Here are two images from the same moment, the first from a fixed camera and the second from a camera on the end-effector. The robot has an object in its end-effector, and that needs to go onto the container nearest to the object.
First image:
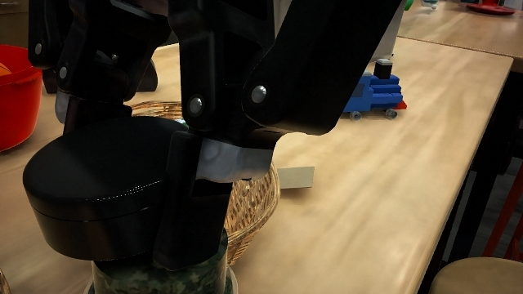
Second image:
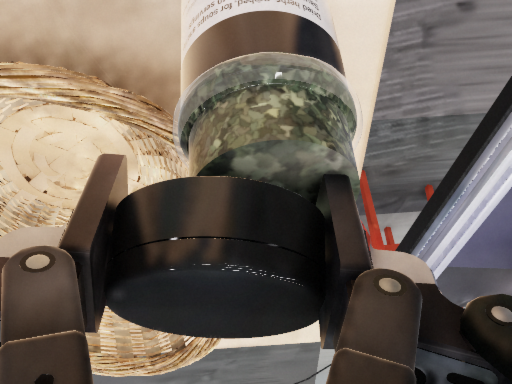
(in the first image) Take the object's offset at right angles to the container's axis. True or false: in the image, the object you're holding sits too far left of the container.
True
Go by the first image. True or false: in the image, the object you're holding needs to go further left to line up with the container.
False
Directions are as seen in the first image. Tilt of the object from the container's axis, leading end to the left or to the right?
Right
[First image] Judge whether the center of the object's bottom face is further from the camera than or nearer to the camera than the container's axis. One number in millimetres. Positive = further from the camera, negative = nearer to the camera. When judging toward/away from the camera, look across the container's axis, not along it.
9.0
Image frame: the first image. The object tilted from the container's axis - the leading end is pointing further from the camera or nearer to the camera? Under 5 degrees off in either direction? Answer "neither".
neither
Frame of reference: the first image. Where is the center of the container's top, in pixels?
(161, 239)
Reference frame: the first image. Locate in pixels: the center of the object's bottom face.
(127, 204)
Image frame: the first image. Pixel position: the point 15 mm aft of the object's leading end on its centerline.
(116, 164)
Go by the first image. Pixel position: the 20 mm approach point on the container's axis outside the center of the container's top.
(160, 183)
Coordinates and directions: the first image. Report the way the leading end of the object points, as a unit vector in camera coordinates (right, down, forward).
[0.07, 0.87, 0.49]
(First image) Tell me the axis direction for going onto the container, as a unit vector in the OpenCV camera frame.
[-0.08, 0.90, 0.43]
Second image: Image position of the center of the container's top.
(274, 196)
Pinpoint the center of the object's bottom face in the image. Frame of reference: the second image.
(220, 228)
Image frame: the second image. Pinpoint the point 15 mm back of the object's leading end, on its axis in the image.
(217, 289)
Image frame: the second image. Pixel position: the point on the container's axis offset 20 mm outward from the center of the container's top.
(282, 269)
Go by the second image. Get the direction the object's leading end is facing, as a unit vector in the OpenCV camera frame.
[0.02, -0.88, 0.48]
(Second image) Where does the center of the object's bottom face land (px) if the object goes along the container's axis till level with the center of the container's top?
(219, 202)
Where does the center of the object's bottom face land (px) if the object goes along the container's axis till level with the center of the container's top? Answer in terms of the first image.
(128, 224)
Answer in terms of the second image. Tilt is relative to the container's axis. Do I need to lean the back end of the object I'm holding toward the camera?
Yes.
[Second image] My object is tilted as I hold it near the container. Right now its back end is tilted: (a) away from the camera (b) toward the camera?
a
